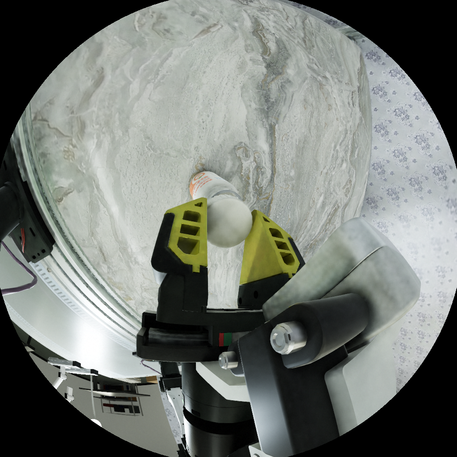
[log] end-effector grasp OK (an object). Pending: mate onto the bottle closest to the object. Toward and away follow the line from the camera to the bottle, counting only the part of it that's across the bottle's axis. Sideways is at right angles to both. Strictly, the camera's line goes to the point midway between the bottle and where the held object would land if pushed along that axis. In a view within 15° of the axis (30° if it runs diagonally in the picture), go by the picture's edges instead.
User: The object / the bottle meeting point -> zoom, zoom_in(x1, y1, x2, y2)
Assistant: zoom_in(150, 170, 250, 270)
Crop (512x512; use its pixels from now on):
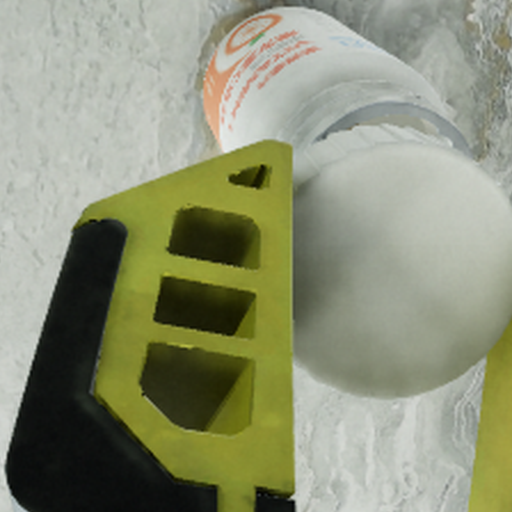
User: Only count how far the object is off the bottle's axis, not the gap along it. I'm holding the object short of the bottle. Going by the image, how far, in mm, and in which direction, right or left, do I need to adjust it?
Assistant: 7 mm, right
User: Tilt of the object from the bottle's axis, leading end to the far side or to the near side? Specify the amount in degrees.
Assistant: far side, 11°
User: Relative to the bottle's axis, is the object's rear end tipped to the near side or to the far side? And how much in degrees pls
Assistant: near side, 11°
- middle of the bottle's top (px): (386, 199)
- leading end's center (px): (376, 249)
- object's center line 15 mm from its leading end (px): (400, 277)
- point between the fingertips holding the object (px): (403, 190)
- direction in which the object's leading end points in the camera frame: [-0.27, -0.34, 0.90]
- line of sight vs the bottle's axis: 30°
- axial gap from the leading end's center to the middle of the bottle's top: 11 mm
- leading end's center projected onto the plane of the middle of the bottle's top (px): (355, 222)
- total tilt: 11°
